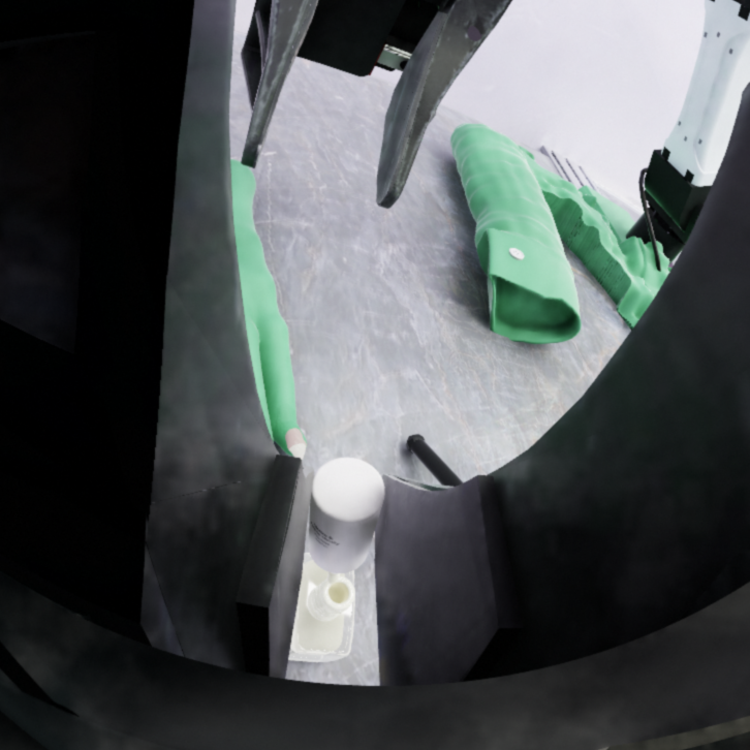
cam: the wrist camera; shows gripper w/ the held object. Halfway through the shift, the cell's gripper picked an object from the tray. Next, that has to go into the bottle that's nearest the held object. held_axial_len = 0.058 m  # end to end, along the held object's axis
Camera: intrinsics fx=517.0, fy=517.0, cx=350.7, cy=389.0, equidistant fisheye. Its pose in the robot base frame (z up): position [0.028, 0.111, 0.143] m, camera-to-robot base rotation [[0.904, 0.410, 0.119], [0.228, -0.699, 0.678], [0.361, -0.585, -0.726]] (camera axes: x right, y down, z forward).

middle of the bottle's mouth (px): (339, 592)
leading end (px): (332, 580)
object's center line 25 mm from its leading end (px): (338, 549)
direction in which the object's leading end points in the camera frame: [-0.09, 0.65, 0.76]
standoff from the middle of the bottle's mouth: 2 mm
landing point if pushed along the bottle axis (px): (330, 581)
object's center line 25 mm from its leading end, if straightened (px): (364, 553)
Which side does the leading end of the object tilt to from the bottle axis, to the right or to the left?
right
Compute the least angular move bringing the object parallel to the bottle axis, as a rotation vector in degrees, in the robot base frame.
[-2, 16, 0]
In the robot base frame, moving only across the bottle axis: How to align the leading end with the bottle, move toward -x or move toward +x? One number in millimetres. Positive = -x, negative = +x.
-3
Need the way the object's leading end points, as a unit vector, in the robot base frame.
[0.28, 0.04, -0.96]
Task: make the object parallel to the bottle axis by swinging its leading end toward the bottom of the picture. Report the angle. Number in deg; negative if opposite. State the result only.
-2
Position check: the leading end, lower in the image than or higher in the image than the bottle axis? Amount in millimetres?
3 mm higher
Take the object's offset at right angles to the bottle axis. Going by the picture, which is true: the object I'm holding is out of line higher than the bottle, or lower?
higher
